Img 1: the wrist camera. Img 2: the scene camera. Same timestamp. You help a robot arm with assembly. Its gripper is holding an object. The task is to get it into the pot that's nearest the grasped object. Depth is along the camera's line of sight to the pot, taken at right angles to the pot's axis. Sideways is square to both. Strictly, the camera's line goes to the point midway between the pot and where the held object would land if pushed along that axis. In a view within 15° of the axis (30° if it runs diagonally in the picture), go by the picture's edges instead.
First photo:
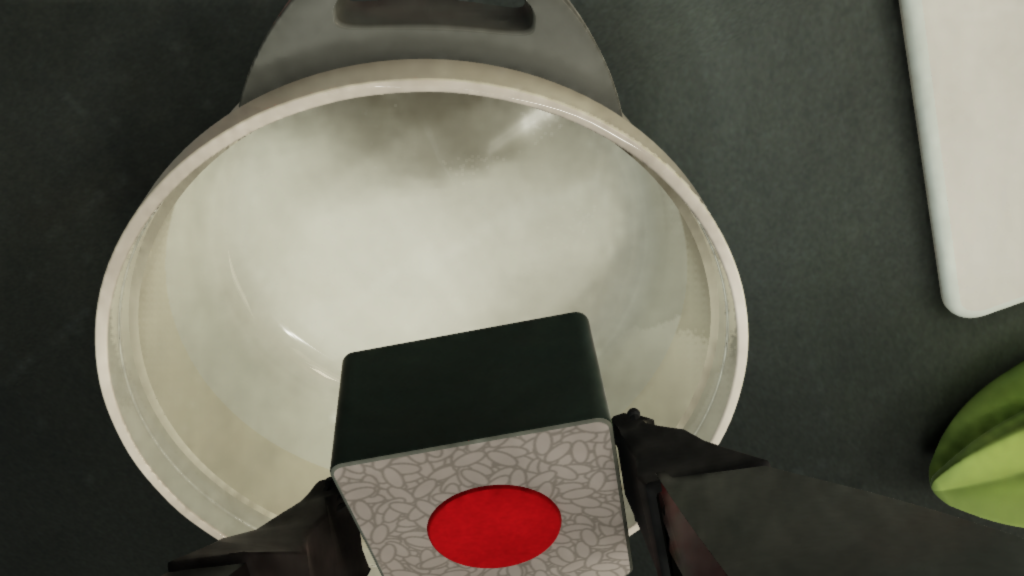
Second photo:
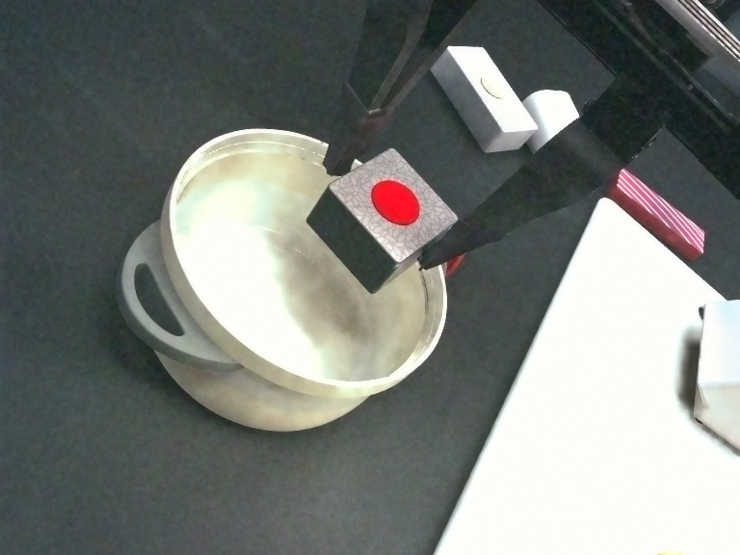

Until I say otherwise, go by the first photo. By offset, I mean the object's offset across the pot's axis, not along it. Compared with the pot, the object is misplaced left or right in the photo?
Right

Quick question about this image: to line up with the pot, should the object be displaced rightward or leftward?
It should be displaced leftward.

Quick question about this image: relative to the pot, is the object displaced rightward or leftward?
It's displaced rightward.

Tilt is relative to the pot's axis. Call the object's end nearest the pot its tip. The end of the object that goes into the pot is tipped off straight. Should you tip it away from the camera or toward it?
away

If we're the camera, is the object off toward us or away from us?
toward us
